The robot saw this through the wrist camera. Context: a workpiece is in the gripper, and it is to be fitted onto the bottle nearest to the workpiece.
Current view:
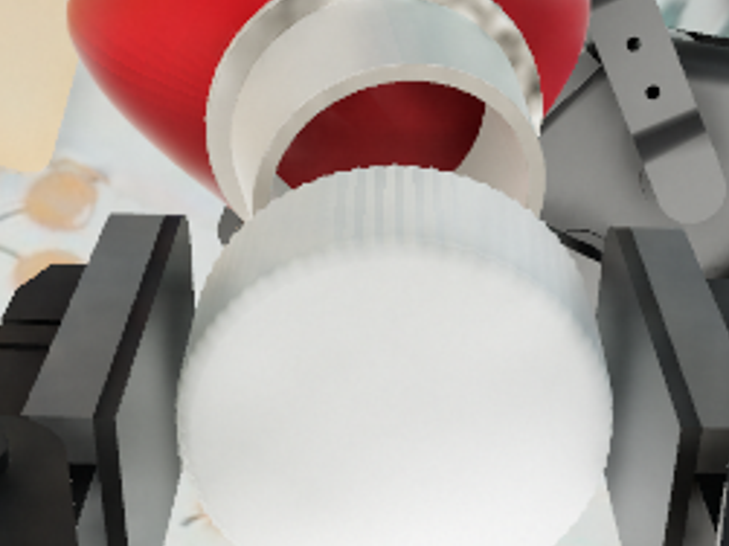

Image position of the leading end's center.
(396, 349)
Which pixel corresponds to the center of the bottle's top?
(402, 201)
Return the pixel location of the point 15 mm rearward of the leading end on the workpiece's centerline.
(395, 431)
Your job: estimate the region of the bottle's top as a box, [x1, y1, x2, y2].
[253, 66, 546, 320]
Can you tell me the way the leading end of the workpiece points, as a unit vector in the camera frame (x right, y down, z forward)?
[-0.04, -0.51, 0.86]
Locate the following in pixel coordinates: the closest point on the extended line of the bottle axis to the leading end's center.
(437, 305)
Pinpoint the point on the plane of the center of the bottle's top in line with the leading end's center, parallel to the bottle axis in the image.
(365, 243)
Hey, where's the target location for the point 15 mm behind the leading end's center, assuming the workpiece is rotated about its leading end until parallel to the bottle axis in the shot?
(424, 447)
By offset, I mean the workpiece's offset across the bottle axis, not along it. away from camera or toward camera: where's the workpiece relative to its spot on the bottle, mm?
away from camera, 3.9 mm
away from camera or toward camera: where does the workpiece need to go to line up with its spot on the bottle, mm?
toward camera, 3.9 mm
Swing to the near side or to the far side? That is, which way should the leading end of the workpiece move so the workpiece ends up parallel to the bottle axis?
Near side
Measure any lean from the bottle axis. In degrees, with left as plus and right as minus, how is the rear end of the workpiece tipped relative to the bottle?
+8°
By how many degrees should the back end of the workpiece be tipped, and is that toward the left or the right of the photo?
8°, toward the right.
